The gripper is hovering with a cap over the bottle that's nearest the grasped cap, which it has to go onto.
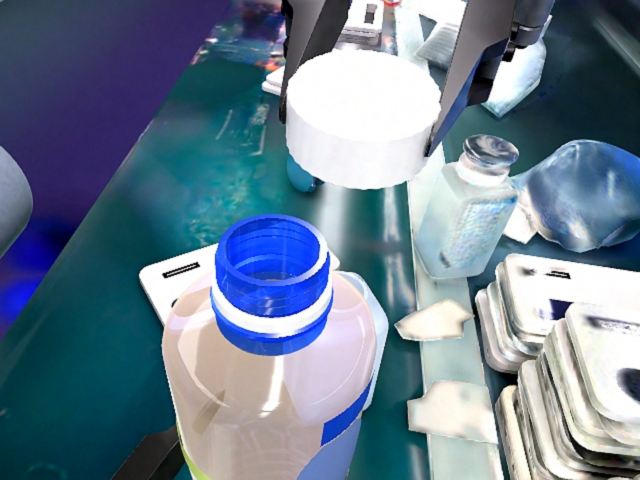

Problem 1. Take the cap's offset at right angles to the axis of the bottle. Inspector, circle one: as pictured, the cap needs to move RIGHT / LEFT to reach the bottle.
Left

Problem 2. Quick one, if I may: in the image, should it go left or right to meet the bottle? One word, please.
left

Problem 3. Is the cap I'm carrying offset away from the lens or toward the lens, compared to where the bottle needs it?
It's offset away from the lens.

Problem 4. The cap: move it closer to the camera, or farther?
Closer

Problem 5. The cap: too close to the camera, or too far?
Too far

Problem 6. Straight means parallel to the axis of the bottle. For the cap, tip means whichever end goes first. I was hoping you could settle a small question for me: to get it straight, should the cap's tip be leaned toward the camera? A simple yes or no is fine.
Yes

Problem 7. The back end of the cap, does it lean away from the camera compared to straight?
No
